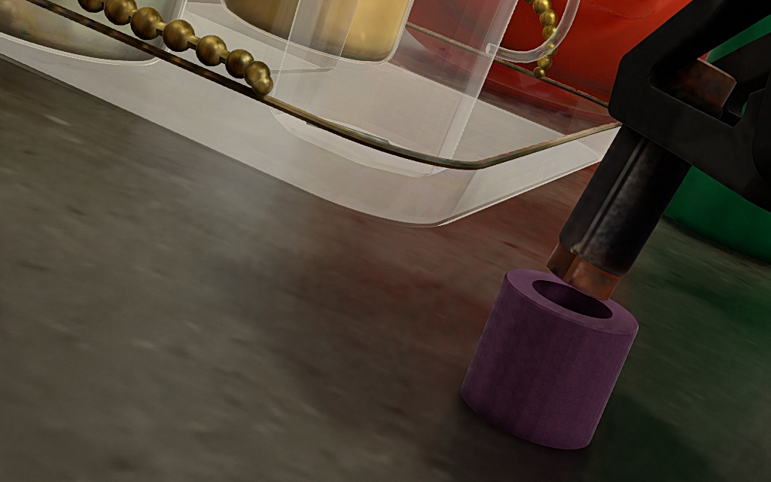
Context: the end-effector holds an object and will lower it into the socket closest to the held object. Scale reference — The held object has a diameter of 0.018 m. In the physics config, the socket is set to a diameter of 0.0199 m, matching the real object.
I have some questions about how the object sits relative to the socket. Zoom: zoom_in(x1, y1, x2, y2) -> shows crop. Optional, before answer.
zoom_in(371, 0, 771, 400)
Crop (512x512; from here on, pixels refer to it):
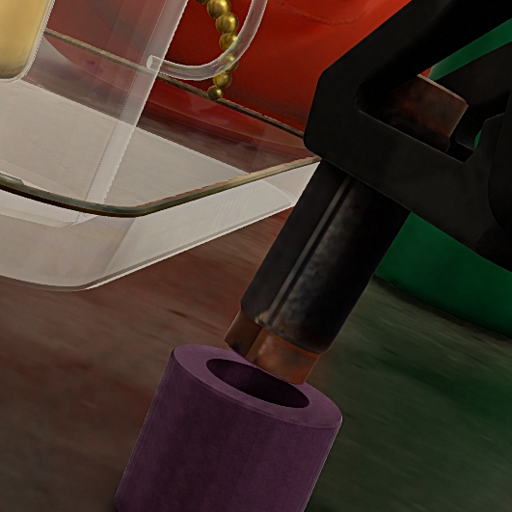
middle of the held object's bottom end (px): (262, 363)
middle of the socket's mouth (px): (257, 382)
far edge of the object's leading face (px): (264, 356)
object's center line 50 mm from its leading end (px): (405, 118)
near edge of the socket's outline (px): (252, 396)
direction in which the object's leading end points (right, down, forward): [-0.47, 0.86, 0.20]
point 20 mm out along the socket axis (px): (298, 282)
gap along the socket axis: 3.7 mm
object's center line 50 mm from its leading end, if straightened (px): (368, 102)
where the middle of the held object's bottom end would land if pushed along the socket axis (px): (254, 381)
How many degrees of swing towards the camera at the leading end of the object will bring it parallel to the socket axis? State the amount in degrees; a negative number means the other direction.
-5
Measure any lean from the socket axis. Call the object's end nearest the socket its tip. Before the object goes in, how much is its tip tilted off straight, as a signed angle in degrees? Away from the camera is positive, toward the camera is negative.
-5°
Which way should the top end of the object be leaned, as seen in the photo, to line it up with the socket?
Left
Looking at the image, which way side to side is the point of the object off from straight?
Left
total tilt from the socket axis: 9 deg
